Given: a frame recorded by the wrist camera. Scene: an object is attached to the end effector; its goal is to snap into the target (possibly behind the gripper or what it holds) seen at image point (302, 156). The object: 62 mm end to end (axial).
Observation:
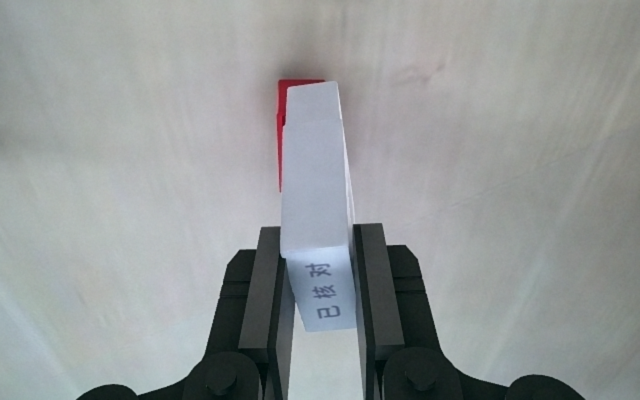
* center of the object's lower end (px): (320, 130)
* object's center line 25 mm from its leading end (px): (321, 184)
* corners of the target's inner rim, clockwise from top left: (279, 115), (326, 115), (323, 192), (282, 192)
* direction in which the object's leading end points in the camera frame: [-0.02, -0.71, 0.70]
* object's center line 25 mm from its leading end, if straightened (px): (323, 182)
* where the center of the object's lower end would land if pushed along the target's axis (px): (319, 114)
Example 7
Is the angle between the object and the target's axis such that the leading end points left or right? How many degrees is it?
right, 1°
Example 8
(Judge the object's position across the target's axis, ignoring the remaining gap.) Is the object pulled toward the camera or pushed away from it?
pulled
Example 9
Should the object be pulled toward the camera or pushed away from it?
pushed
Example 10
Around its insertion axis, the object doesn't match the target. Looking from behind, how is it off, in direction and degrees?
Counter-clockwise by 10°
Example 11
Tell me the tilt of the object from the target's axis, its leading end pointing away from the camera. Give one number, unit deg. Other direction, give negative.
-1
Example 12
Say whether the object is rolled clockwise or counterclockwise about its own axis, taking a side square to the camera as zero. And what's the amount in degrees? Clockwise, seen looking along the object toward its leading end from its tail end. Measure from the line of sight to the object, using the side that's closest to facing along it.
counterclockwise, 7°
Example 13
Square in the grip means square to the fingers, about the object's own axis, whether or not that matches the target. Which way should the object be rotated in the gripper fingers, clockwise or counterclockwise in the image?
Clockwise
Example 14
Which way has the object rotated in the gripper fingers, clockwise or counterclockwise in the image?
Counterclockwise
